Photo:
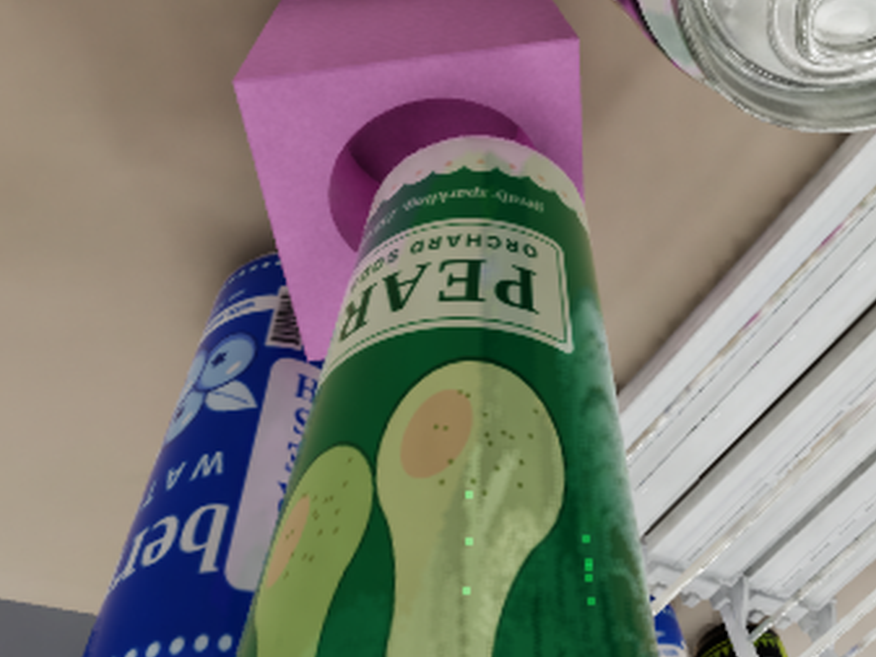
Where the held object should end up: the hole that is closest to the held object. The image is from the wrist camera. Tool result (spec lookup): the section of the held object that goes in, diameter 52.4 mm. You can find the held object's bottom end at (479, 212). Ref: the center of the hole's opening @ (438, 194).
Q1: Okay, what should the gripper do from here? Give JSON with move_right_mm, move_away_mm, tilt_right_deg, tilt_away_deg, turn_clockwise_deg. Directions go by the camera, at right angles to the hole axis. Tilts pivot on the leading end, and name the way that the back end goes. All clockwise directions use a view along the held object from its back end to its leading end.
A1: {"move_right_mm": -9.5, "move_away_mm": -2.6, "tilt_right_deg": 9, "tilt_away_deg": -3, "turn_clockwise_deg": 0}
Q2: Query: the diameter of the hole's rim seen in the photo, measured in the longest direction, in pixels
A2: 216 px
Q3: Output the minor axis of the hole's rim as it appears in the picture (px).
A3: 179 px
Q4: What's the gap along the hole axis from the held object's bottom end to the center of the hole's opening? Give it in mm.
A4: 7 mm
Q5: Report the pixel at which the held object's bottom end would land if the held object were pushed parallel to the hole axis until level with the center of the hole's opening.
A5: (476, 196)
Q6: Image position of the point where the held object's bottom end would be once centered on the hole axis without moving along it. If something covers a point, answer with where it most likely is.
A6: (440, 209)
